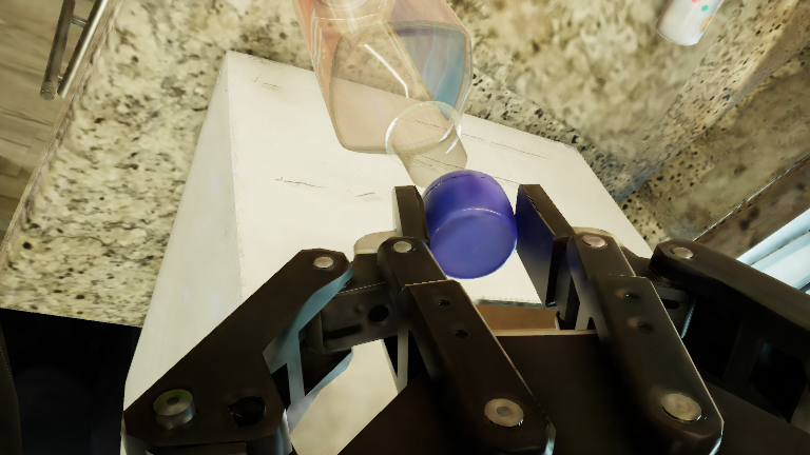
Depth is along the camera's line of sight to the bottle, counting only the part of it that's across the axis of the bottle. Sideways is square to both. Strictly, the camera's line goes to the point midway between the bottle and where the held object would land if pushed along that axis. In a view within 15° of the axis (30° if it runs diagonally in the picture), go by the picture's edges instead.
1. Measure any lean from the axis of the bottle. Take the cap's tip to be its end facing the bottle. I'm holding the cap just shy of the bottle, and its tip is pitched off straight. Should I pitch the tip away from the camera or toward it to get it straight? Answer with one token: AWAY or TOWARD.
TOWARD
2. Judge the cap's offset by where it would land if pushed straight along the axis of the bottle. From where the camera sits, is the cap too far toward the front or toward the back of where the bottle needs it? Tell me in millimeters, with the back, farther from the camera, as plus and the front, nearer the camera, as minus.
-6.1 mm
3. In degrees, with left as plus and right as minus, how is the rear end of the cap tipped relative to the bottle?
+8°
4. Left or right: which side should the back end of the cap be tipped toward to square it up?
Right
